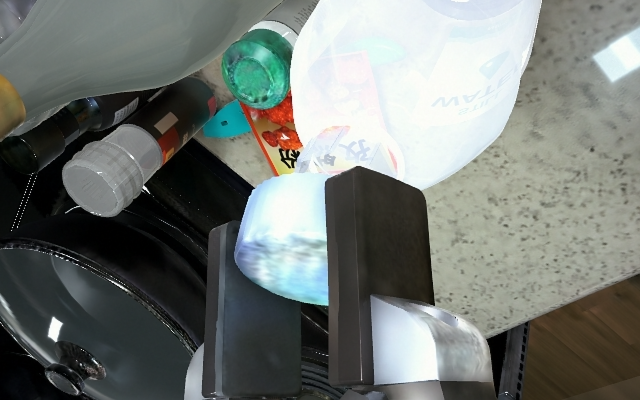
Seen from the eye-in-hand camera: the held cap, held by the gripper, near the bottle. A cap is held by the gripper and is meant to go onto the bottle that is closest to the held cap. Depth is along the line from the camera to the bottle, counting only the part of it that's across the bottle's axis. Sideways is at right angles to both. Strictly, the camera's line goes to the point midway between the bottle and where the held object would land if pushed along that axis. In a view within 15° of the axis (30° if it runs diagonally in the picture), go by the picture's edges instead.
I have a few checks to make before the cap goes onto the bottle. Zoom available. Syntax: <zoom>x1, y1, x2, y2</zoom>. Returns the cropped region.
<zoom>130, 0, 510, 380</zoom>
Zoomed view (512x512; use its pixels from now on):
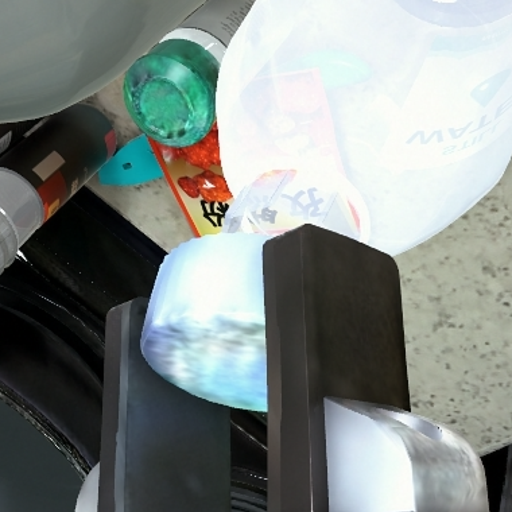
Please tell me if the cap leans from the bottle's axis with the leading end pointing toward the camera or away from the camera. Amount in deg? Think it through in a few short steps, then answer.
If it were straight, the cap would be seen about 46° from end-on
It's seen about 59° from end-on
Its back end leans 59 - 46 = 13° away from the camera, so its leading end points toward the camera
Answer: 13° toward
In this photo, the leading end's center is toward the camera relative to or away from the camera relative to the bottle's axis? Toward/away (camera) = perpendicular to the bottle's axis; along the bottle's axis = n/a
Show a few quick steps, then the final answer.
Leading end at [259, 291], bottle at [279, 258]
Gap along the axis ≈ 24.8 mm
Pushed straight on, it lands at [306, 208]
Its miss has a component of 57.3 px toward the camera
Scale that way ≈ 3.96 px/mm
Offset = 57.3 / 3.96 = 14.5 mm
Answer: Toward
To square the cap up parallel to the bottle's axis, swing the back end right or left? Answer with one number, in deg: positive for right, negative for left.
-15
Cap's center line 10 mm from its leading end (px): [249, 346]
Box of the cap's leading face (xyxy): [160, 230, 362, 341]
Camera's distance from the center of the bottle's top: 15.1 cm
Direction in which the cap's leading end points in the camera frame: [0.17, -0.82, 0.54]
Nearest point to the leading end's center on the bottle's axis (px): [232, 342]
